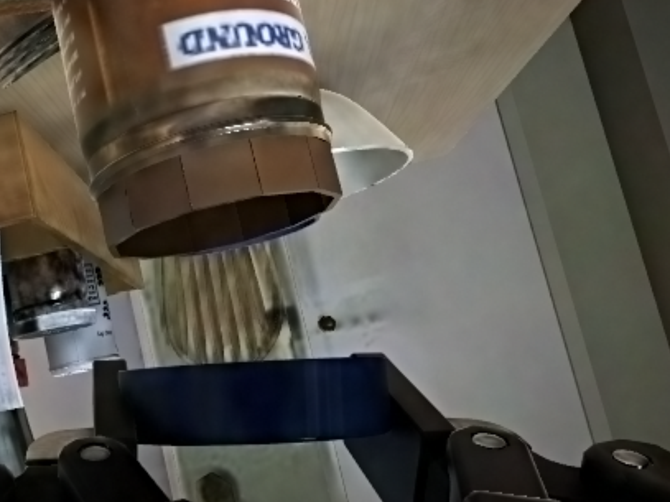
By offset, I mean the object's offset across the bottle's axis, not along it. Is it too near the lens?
No
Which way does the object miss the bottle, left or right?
left
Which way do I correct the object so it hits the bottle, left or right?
right
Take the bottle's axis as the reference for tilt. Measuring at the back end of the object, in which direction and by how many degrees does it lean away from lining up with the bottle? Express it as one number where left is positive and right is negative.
+9°
